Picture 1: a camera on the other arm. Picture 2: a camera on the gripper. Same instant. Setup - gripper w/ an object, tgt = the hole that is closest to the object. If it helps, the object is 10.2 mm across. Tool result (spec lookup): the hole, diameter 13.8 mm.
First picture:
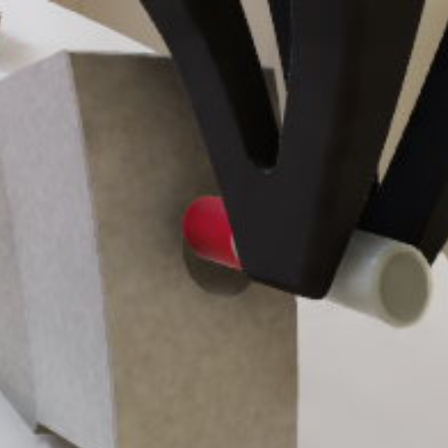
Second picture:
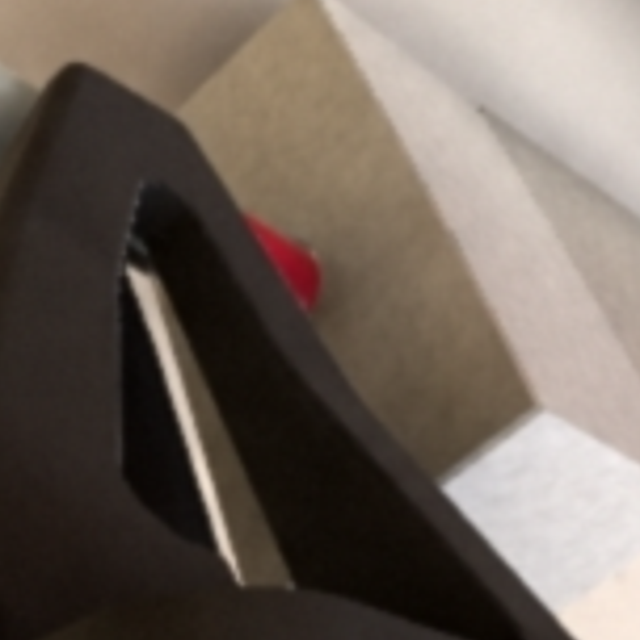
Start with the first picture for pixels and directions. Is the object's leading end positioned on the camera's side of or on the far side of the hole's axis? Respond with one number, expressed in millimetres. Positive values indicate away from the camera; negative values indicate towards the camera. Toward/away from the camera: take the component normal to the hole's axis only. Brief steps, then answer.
The first picture: leading end at [205, 226], hole at [221, 254]
The second picture: leading end at [293, 301], hole at [268, 290]
Let g be the gap along the axis, d the offset away from the first picture's camera, and s the offset downward in the first picture
s ≈ -4.3 mm
In the first picture it looks -2.3 mm out along the axis: 0.51 g + 0.86 d + 0.02 s = -2.3
In the second picture it looks -2.9 mm out along the axis: 0.74 g + 0.36 d + 0.56 s = -2.9
Solving: g = 0.8 mm, d = -3.1 mm
So: -3.1
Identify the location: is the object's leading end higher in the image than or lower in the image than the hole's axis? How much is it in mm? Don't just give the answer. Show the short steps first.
Leading end at [205, 226], hole at [221, 254]
Gap along the axis ≈ 0.9 mm
Pushed straight in, it lands at [202, 226]
Its miss has a component of 26.3 px up in the image
Scale that way ≈ 6.14 px/mm
Offset = 26.3 / 6.14 = 4.3 mm
So: higher, 4.3 mm
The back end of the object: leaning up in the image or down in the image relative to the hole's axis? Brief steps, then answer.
Leading end at [205, 226]
30 mm back along its center line: [330, 261]
If it were straight, that would be at [323, 238]
The difference has a component of 21.8 px down in the image
At about 7.61 px/mm, that's 21.8 / 7.61 = 2.9 mm
Its back end leans asin(2.9 / 30) = 6° that way, so its leading end points up in the image
So: down
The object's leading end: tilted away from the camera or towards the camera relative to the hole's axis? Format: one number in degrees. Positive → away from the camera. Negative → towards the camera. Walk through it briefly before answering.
If it were straight, the object would be seen about 30° from end-on
It's seen about 32° from end-on
Its back end leans 32 - 30 = 2° away from the camera, so its leading end points towards the camera
So: -2
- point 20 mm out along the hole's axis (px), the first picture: [294, 265]
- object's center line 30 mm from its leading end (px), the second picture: [69, 170]
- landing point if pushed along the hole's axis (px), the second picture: [299, 304]
